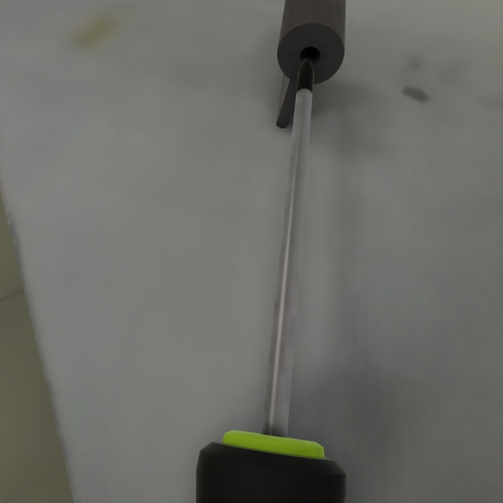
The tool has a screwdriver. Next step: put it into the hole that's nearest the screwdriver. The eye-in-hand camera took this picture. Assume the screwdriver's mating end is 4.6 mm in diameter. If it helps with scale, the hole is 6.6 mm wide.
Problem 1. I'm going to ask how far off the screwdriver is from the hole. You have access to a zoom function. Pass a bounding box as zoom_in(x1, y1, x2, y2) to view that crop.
zoom_in(250, 0, 420, 170)
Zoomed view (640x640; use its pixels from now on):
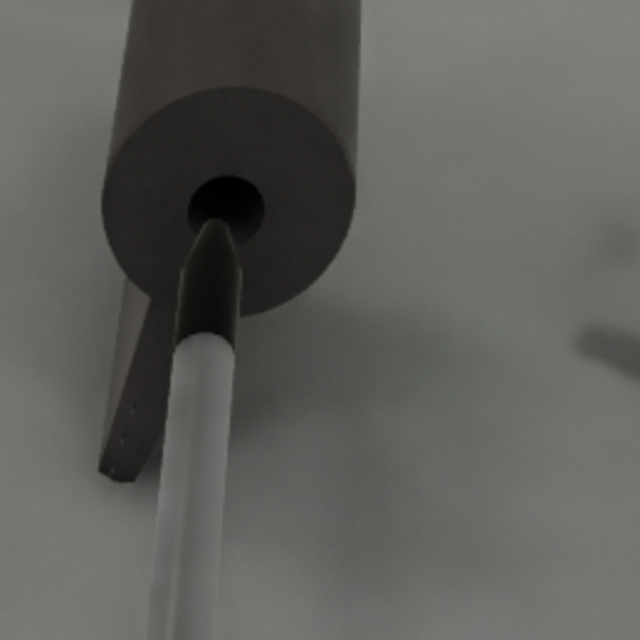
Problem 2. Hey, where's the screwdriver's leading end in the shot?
(215, 226)
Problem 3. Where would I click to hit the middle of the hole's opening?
(225, 212)
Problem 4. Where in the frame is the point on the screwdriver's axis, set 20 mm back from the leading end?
(199, 407)
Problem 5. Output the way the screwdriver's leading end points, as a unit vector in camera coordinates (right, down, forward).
[0.13, -0.89, 0.44]
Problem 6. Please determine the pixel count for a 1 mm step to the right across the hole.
11.7
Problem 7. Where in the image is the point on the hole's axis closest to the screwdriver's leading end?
(217, 306)
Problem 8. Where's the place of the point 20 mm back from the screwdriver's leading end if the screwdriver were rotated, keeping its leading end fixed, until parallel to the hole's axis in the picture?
(197, 410)
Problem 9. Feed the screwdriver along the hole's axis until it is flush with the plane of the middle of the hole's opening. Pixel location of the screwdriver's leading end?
(225, 130)
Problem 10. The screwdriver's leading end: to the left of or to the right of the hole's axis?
Left
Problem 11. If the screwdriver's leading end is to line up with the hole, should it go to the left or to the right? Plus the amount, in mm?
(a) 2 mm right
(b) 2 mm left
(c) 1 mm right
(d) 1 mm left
c
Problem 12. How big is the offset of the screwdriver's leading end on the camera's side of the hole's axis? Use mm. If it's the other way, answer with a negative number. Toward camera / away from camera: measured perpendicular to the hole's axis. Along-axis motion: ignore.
+7
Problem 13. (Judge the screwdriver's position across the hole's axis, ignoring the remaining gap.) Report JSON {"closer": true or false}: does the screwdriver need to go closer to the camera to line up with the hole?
{"closer": false}
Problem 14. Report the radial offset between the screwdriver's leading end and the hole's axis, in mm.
7
